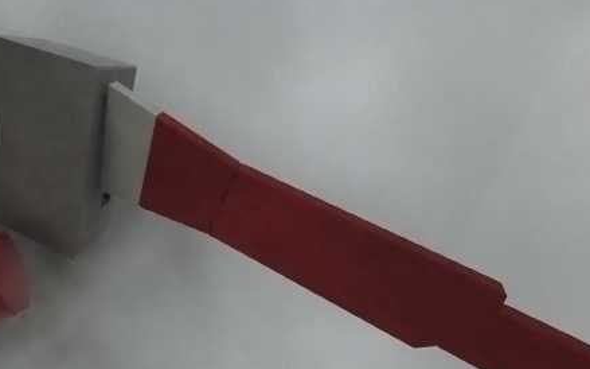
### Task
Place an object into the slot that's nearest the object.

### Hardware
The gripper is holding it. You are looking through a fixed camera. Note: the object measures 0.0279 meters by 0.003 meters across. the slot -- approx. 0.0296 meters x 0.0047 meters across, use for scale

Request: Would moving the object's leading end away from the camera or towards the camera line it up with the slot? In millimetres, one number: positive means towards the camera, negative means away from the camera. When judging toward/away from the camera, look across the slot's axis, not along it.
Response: -9
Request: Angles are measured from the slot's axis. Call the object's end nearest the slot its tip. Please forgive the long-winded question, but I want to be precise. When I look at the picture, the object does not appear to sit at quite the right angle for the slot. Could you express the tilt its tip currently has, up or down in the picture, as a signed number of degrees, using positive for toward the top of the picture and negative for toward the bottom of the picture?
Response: +6°
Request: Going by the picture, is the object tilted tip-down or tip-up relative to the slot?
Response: tip-up
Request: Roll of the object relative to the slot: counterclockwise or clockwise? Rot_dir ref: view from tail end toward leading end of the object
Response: Counterclockwise
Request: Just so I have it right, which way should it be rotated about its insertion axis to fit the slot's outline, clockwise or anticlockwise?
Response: Clockwise
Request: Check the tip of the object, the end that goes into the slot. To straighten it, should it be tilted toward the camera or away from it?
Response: Toward the camera
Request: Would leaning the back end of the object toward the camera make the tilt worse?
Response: Yes
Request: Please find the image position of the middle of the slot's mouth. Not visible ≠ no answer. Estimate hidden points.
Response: [113, 157]
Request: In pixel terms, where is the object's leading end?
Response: [106, 142]
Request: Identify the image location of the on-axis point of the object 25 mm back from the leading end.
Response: [201, 190]
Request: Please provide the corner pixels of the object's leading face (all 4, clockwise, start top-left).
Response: [107, 83], [116, 80], [105, 186], [98, 191]
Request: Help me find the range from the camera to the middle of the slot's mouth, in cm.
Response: 8.2 cm
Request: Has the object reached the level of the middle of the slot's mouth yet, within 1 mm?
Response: Yes
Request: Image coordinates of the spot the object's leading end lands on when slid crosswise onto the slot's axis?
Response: [116, 158]
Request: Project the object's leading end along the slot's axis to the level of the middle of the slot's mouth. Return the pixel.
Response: [103, 140]
